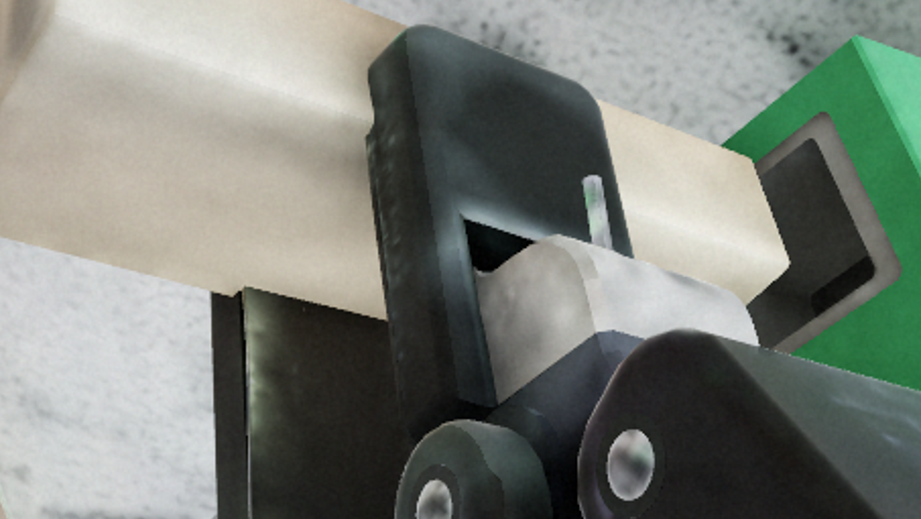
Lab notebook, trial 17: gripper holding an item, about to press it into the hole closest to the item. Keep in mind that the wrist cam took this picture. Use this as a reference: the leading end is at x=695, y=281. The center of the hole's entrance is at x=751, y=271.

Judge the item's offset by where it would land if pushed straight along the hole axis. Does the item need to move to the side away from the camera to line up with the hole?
No
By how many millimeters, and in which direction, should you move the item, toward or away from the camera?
0.6 mm toward the camera
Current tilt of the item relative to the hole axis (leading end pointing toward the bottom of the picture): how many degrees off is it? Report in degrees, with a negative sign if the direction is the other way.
7
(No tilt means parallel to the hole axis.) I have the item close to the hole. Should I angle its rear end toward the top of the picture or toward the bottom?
Bottom
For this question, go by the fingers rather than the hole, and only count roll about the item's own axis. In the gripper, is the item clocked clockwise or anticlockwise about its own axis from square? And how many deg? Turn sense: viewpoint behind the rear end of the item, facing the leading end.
Anticlockwise, 5 degrees
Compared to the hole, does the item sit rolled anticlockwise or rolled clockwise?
Anticlockwise
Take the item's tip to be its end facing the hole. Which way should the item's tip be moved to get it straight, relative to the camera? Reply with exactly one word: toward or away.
away
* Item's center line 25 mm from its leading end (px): x=503, y=220
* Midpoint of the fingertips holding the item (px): x=392, y=158
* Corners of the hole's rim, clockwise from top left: x=640, y=270, x=813, y=134, x=878, y=274, x=691, y=404
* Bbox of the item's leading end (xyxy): [608, 155, 795, 404]
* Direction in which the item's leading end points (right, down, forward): [0.79, 0.28, 0.54]
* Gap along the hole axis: 8.0 mm
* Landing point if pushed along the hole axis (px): x=744, y=289
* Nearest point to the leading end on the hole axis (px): x=702, y=263
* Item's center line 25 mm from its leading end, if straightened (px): x=520, y=253
